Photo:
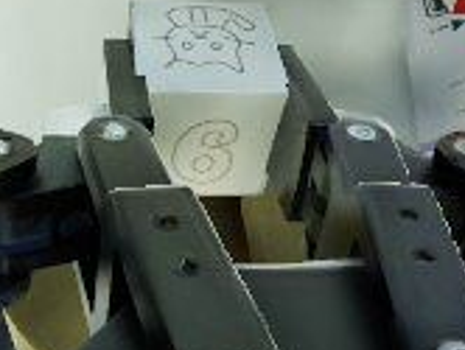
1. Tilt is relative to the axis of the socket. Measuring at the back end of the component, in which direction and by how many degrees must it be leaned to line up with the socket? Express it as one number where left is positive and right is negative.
+8°
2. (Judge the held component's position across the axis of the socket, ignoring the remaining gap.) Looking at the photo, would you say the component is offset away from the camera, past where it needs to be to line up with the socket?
Yes
